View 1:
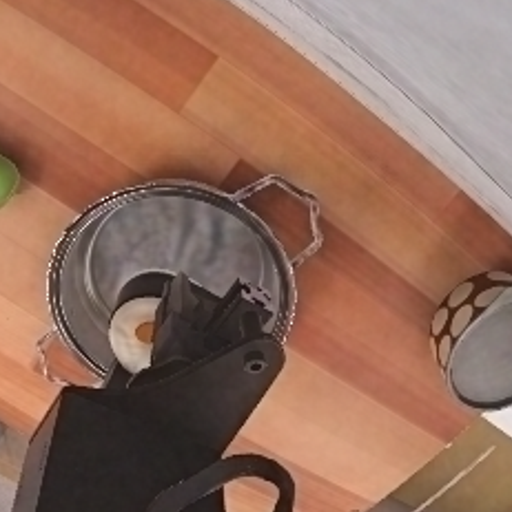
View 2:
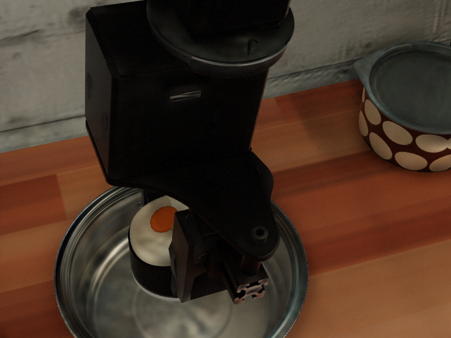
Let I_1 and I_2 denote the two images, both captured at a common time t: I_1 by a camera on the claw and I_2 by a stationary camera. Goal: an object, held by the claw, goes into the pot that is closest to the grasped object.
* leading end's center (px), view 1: (166,307)
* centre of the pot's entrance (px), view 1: (168,304)
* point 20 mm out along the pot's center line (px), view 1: (164,332)
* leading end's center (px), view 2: (180,263)
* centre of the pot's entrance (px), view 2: (181,265)
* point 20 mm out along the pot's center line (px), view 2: (181,235)
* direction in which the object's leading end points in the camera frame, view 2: [-0.04, 0.64, 0.77]
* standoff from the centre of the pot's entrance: 2.4 mm
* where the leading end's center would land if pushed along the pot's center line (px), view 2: (180,266)
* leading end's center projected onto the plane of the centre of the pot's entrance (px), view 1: (167,304)
